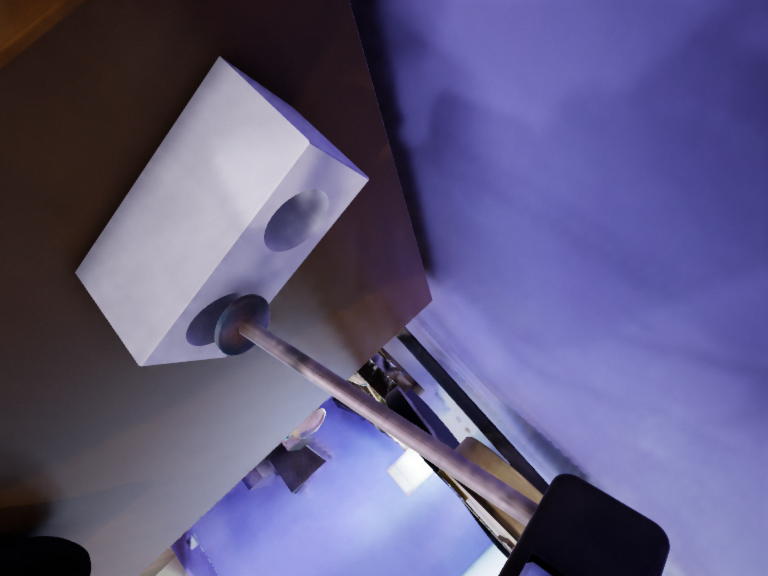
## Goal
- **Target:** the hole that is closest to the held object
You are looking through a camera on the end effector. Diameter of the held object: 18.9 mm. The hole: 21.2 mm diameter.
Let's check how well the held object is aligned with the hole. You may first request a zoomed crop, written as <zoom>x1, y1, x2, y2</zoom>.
<zoom>130, 210, 460, 540</zoom>
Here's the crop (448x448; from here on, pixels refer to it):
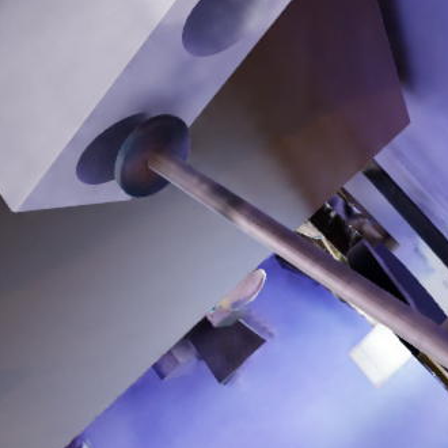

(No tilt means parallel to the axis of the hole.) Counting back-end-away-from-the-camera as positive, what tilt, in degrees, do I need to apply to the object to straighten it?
13.5 degrees

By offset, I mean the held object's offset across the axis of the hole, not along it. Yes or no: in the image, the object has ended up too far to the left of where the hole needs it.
No

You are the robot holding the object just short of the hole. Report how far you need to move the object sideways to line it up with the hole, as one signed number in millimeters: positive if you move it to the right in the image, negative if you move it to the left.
-3.7 mm

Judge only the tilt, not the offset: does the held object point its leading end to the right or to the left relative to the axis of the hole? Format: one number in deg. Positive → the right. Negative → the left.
-13.3

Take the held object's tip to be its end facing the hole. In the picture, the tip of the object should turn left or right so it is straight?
right

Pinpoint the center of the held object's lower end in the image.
(151, 154)

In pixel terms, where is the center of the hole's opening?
(123, 148)

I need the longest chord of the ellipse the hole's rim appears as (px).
106

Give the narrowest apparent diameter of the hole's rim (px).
48

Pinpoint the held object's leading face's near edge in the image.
(130, 131)

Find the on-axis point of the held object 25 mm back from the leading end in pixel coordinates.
(237, 210)

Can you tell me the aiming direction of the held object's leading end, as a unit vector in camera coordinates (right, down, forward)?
[-0.80, -0.41, 0.45]

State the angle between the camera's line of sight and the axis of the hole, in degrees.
61.7

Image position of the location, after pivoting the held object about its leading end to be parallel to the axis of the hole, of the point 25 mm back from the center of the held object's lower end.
(222, 242)

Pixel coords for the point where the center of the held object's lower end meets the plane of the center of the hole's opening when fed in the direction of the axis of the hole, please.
(139, 139)
